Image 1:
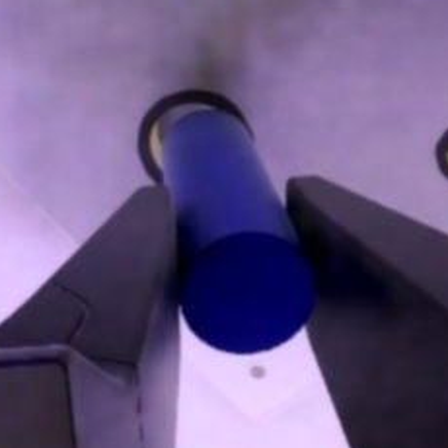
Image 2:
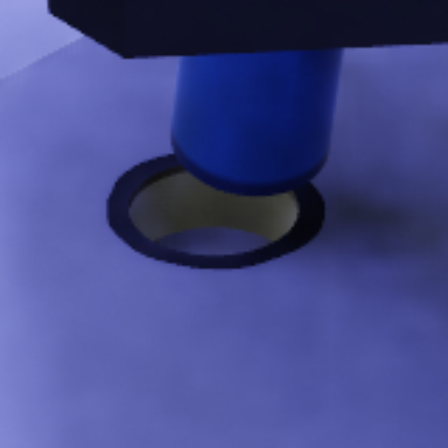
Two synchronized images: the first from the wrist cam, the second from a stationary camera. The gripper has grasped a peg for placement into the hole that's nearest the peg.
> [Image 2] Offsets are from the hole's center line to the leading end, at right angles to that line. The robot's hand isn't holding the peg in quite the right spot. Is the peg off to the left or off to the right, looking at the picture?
It's off to the right.
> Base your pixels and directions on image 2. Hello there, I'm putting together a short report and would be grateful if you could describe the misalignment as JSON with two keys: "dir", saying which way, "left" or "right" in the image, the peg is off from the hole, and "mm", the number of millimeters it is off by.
{"dir": "right", "mm": 4}
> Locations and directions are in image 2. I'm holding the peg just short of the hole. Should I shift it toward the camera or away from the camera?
I should shift it away from the camera.
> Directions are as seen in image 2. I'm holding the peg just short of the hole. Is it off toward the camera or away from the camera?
It's off toward the camera.
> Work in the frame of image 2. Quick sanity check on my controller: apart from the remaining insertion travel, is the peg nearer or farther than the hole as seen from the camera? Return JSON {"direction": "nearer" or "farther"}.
{"direction": "nearer"}
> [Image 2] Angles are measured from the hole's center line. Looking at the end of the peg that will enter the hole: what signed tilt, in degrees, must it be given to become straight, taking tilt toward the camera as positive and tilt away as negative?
12°
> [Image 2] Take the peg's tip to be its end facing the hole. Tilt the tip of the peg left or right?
Right
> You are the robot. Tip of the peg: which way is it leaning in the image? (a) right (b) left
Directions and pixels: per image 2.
b
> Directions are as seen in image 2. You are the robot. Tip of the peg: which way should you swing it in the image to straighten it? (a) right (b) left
a
